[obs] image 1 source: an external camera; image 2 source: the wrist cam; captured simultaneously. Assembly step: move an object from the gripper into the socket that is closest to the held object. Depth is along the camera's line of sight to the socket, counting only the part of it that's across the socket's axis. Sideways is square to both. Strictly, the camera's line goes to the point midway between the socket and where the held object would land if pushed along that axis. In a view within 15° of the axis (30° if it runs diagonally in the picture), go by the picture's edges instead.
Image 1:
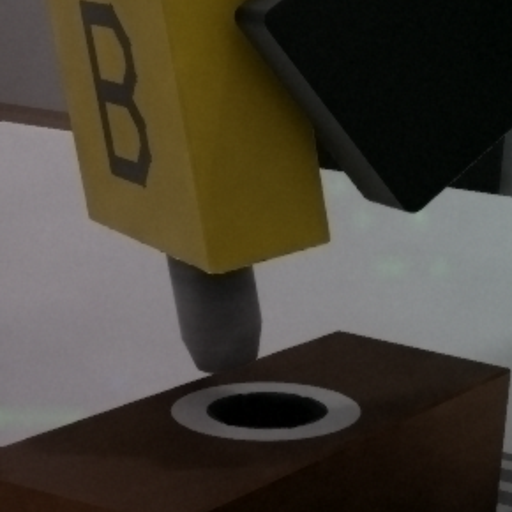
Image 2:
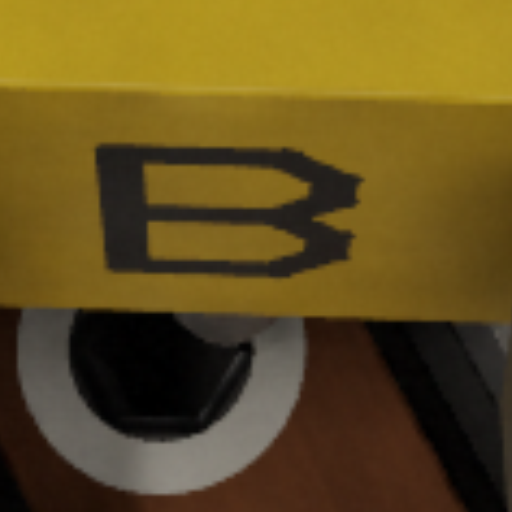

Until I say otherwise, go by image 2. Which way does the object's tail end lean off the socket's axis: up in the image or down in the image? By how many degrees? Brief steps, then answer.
Lower end at [226, 301]
30 mm back along its center line: [232, 34]
If it were straight, that would be at [165, 206]
The difference has a component of 174.9 px up in the image
At about 26.77 px/mm, that's 174.9 / 26.77 = 6.5 mm
Its tail end leans asin(6.5 / 30) = 13° that way, so its lower end points down in the image
Answer: up, 13 degrees
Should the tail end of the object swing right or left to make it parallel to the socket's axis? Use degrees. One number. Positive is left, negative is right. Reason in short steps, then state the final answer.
Lower end at [226, 301]
30 mm back along its center line: [232, 34]
If it were straight, that would be at [165, 206]
The difference has a component of 65.0 px right
At about 27.13 px/mm, that's 65.0 / 27.13 = 2.4 mm
Its tail end leans asin(2.4 / 30) = 5° that way, so its lower end points left
Answer: 5
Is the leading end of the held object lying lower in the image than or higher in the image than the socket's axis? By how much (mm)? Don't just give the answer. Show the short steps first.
Lower end at [226, 301], socket at [161, 349]
Gap along the axis ≈ 3.0 mm
Pushed straight in, it lands at [231, 308]
Its miss has a component of 40.3 px up in the image
Scale that way ≈ 20.67 px/mm
Offset = 40.3 / 20.67 = 1.9 mm
Answer: higher, 1.9 mm
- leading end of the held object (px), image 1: [228, 364]
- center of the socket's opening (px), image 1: [268, 410]
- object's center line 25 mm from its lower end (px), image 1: [173, 56]
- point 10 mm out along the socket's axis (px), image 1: [279, 286]
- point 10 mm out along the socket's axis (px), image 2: [139, 327]
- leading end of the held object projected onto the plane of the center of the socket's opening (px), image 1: [225, 400]
